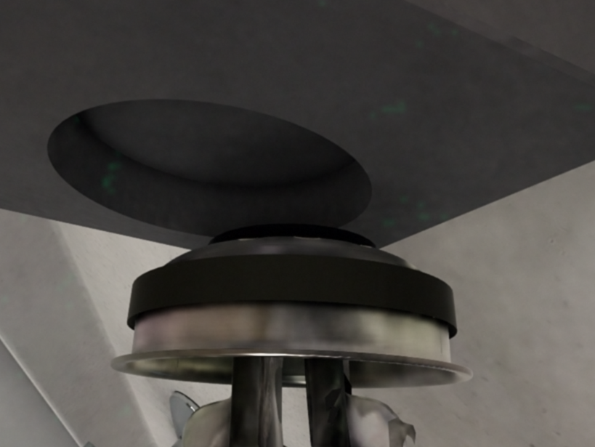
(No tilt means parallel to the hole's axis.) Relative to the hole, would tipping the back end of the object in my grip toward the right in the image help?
No
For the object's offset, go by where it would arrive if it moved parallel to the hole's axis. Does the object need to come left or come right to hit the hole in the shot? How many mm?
Left, 21.5 mm
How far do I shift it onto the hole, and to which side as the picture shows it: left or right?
21.5 mm to the left
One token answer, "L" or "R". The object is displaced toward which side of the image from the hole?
R
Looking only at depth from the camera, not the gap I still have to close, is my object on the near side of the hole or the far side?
It's on the far side.
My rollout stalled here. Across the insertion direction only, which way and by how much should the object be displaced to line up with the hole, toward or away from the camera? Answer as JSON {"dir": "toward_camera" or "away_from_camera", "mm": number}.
{"dir": "toward_camera", "mm": 1.6}
